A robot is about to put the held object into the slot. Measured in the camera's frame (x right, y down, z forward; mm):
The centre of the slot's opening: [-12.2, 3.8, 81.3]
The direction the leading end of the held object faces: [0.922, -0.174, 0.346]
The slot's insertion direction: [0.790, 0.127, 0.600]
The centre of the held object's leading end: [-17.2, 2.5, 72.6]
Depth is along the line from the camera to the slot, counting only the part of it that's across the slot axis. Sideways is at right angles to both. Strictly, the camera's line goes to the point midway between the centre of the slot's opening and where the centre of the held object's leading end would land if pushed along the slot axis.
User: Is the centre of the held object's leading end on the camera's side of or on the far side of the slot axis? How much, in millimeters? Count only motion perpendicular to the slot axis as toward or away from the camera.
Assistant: 4 mm to the camera's side
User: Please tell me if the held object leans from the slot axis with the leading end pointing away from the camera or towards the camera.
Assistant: towards
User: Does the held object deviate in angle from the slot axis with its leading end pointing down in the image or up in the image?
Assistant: up
